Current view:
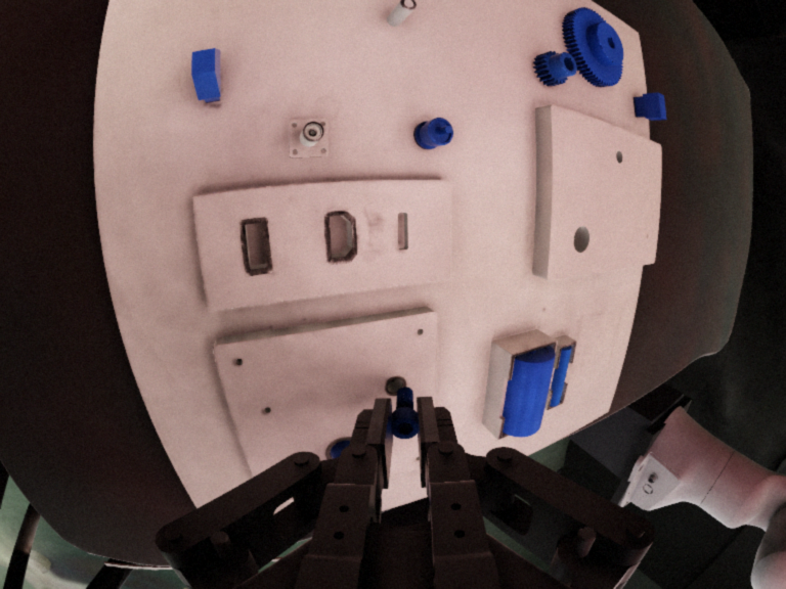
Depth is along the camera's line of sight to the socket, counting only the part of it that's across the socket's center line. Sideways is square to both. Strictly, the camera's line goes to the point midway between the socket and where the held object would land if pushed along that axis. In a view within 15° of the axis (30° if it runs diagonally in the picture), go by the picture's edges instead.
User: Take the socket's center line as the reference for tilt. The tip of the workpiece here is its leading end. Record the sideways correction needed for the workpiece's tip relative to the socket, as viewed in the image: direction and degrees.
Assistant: Left, 20°
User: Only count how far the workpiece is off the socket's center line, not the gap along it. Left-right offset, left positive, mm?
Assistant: -1.9 mm
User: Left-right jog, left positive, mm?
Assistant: 1.9 mm
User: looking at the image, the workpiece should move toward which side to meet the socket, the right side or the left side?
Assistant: the left side
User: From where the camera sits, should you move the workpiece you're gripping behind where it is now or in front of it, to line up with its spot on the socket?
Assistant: Behind
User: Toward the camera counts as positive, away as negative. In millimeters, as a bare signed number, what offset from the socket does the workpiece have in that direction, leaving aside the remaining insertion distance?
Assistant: 2.0
